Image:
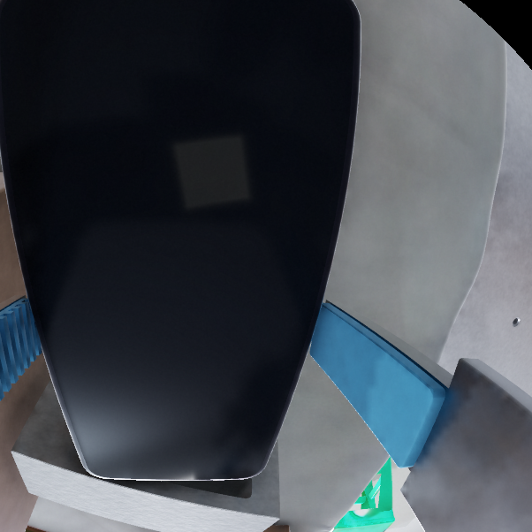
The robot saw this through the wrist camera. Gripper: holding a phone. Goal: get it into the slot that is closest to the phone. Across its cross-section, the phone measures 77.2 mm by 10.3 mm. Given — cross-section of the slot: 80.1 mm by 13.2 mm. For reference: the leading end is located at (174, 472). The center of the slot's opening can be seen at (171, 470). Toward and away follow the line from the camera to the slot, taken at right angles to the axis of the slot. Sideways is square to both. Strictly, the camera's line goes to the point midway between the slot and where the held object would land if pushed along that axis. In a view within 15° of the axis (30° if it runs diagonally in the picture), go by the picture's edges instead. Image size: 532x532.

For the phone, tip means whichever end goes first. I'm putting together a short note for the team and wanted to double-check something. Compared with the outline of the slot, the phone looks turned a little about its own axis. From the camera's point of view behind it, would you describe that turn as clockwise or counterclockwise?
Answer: Counterclockwise
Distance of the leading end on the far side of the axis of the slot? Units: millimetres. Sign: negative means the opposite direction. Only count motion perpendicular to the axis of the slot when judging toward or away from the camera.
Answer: -4.7
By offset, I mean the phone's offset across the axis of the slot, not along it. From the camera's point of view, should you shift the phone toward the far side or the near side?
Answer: The far side
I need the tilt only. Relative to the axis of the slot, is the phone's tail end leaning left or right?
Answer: left
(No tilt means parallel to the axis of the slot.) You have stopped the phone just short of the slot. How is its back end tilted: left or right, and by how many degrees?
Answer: Left, 11.7°
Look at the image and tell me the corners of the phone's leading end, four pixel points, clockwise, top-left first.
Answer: (99, 461), (248, 462), (251, 480), (96, 479)
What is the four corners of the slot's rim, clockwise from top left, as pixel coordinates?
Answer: (93, 437), (252, 475), (251, 499), (84, 460)
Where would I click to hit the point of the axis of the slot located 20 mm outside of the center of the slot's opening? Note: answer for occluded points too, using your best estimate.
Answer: (180, 448)
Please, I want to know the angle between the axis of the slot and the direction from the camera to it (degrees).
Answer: 29.6°
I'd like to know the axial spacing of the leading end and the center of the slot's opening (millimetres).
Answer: 7.4 mm
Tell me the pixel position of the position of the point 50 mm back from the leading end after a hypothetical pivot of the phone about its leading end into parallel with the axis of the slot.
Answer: (205, 401)
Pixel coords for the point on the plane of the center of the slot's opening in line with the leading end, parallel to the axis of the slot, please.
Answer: (171, 479)
